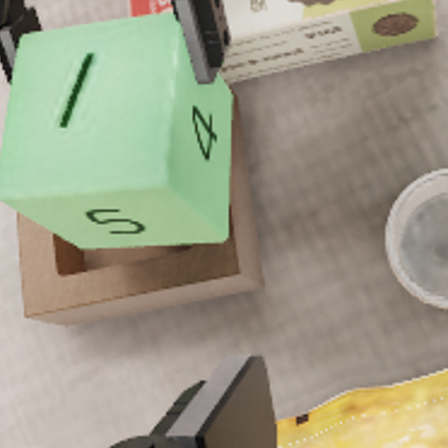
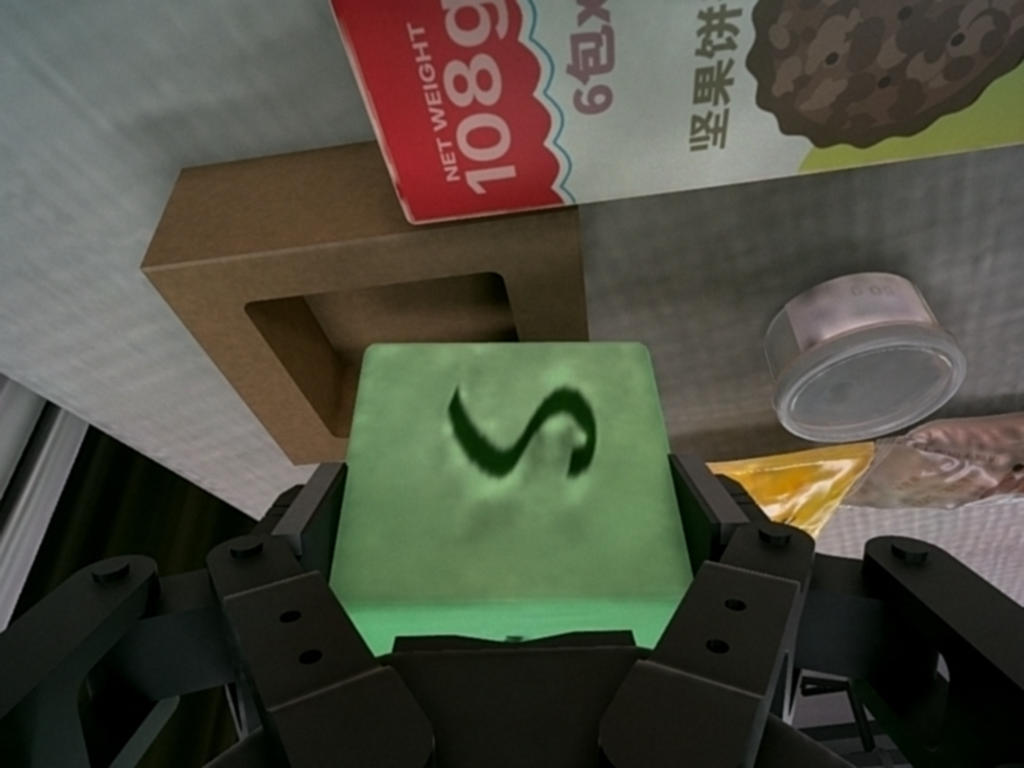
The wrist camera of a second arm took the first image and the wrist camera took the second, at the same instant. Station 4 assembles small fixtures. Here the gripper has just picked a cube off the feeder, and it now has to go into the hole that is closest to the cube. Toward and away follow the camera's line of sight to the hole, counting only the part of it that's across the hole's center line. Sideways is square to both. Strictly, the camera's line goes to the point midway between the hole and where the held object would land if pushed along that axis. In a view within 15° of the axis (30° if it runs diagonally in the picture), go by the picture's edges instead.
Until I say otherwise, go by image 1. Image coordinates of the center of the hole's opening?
[114, 191]
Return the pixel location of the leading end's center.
[155, 170]
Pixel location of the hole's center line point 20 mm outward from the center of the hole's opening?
[95, 180]
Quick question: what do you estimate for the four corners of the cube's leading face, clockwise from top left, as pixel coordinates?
[92, 106], [237, 91], [228, 242], [76, 250]
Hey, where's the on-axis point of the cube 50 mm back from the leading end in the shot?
[105, 123]
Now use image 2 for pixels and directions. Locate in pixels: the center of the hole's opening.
[405, 367]
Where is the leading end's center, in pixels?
[509, 424]
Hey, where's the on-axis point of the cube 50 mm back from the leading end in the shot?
[513, 589]
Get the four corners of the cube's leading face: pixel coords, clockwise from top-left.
[365, 340], [653, 338], [618, 489], [396, 492]
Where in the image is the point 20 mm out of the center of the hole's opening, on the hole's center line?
[401, 421]
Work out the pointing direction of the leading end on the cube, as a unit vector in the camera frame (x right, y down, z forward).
[-0.02, -0.75, 0.67]
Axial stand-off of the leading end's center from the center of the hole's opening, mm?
23 mm
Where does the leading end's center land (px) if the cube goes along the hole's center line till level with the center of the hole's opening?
[507, 362]
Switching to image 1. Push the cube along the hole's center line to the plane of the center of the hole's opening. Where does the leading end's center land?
[174, 183]
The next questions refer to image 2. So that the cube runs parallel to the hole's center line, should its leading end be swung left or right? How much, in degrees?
Left, 0.9 degrees
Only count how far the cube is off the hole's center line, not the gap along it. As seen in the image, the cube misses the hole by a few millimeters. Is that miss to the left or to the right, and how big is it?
To the right, 31 mm
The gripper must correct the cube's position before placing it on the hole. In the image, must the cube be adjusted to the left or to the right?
To the left
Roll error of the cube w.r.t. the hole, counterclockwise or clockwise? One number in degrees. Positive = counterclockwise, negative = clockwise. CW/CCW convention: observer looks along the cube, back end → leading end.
-8.9
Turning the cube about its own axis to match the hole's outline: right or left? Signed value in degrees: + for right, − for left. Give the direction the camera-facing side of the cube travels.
-8.9
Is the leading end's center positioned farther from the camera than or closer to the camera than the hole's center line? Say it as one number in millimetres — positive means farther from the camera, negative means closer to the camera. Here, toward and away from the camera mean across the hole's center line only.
-4
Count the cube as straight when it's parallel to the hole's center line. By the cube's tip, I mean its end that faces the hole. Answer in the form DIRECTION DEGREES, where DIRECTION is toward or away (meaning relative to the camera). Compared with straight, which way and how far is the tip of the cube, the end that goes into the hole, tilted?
away 4.6
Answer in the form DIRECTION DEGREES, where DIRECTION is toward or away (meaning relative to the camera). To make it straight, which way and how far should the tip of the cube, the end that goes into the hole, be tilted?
toward 4.6
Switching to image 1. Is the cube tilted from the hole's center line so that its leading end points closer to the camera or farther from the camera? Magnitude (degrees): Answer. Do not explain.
Closer, 3.0 degrees
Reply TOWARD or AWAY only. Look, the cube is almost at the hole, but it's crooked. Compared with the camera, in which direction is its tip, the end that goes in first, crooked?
TOWARD
